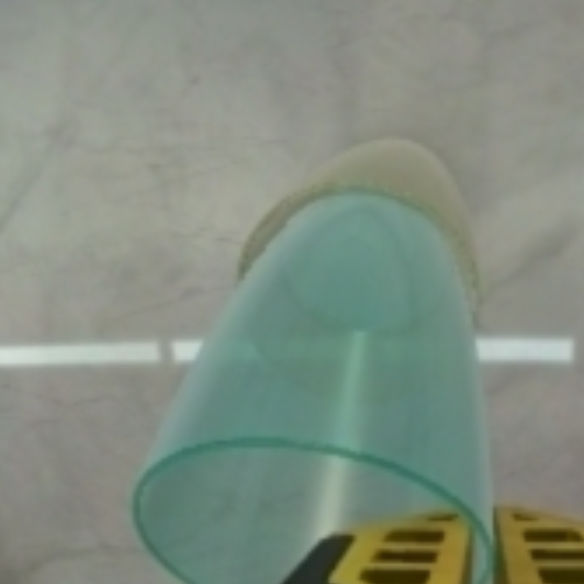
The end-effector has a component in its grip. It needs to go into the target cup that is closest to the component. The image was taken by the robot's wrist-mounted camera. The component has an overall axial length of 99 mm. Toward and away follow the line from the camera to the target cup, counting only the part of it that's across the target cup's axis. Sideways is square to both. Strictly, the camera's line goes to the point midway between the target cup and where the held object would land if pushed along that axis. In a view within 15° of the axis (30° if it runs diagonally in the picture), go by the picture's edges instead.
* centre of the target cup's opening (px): x=355, y=302
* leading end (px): x=365, y=262
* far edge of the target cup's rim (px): x=322, y=395
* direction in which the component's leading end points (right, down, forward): [0.06, -0.76, 0.65]
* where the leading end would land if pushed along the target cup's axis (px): x=369, y=251
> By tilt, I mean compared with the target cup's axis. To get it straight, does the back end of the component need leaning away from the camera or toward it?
Toward the camera
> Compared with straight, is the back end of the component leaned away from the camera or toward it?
Away from the camera
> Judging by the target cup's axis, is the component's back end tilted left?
no
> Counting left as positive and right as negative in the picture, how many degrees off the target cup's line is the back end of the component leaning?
-5°
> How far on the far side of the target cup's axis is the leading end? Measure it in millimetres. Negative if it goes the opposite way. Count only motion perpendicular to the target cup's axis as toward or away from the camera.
-18.0
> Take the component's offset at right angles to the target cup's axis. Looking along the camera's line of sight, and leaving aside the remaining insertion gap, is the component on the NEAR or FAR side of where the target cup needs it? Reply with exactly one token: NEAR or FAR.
NEAR
